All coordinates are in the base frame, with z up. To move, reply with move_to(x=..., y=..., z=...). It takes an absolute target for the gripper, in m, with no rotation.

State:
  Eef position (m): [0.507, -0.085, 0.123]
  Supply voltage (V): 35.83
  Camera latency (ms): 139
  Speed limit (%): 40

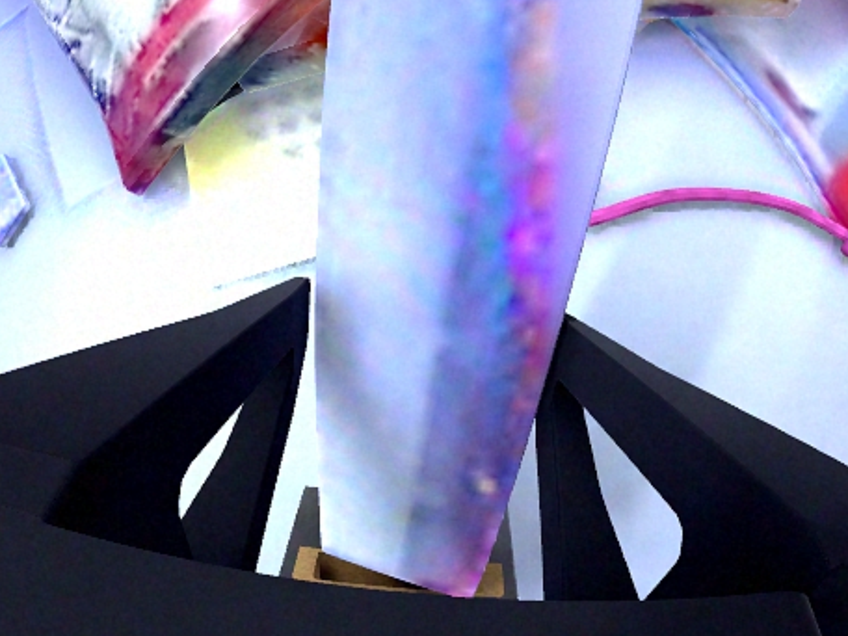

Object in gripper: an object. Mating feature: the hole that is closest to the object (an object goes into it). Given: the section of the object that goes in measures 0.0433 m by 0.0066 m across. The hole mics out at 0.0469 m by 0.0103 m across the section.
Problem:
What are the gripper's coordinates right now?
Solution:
[0.507, -0.085, 0.123]
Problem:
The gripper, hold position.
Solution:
move_to(x=0.507, y=-0.085, z=0.123)
